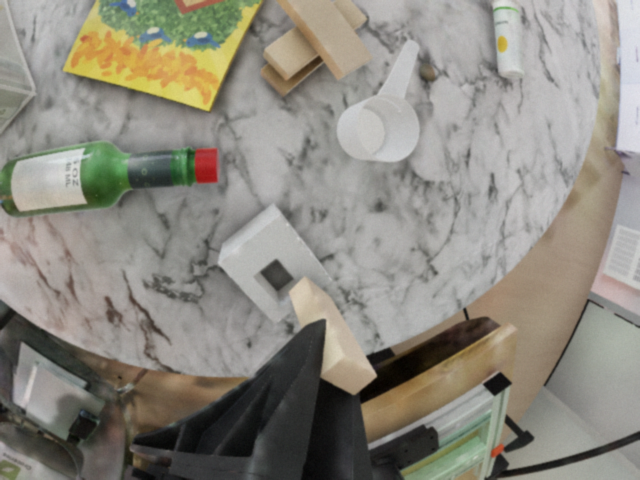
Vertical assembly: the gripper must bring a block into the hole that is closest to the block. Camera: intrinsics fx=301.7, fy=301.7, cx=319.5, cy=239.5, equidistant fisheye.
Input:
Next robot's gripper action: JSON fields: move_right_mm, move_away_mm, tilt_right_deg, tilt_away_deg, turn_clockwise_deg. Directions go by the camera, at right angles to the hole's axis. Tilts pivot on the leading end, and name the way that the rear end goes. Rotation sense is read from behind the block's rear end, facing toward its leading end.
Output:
{"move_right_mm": -16.7, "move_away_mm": -8.6, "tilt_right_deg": -1, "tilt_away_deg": -4, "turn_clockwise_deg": 9}

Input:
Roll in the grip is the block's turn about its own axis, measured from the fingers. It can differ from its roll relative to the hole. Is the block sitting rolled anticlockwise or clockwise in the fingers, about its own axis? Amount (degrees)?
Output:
Anticlockwise, 7°

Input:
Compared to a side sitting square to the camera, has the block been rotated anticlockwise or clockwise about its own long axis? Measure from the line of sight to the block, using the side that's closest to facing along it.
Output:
Anticlockwise
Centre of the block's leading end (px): (310, 294)
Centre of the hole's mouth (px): (278, 283)
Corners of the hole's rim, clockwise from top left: (252, 276), (276, 258), (303, 290), (280, 307)
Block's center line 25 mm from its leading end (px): (320, 316)
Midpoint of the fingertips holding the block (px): (332, 338)
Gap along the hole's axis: 13.2 mm
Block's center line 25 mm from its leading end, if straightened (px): (319, 313)
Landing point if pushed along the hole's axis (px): (306, 286)
